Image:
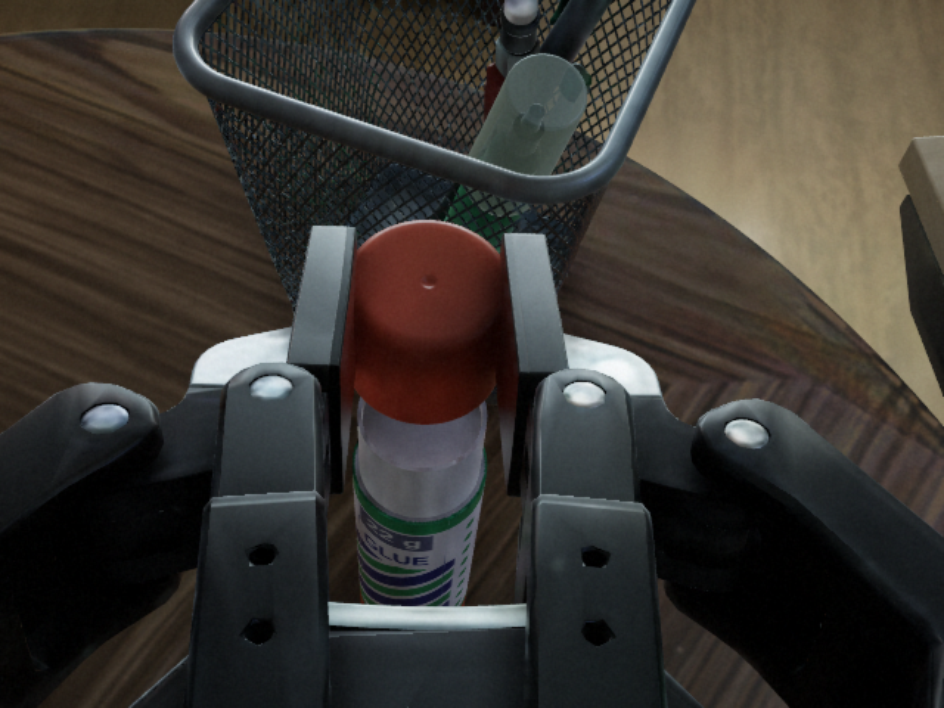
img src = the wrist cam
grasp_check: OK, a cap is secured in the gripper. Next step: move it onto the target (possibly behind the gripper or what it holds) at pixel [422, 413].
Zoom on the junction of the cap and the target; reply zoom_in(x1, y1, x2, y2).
zoom_in(300, 260, 570, 530)
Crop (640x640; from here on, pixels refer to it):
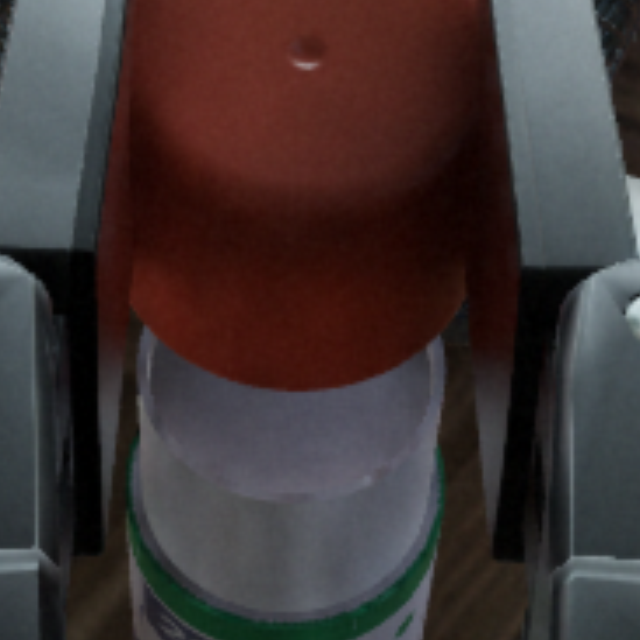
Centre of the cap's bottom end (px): (294, 231)
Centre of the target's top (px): (292, 364)
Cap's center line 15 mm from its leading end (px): (303, 110)
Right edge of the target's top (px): (447, 371)
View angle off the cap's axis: 32°
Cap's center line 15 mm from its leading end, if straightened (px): (301, 109)
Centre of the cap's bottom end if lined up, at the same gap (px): (297, 263)
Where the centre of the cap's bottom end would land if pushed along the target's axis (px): (289, 333)
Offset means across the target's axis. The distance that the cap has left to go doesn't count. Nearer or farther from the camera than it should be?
farther
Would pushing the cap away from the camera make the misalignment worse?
Yes
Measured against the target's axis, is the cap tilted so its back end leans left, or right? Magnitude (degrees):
Right, 1°
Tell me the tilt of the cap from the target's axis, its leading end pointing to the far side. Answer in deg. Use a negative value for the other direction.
0
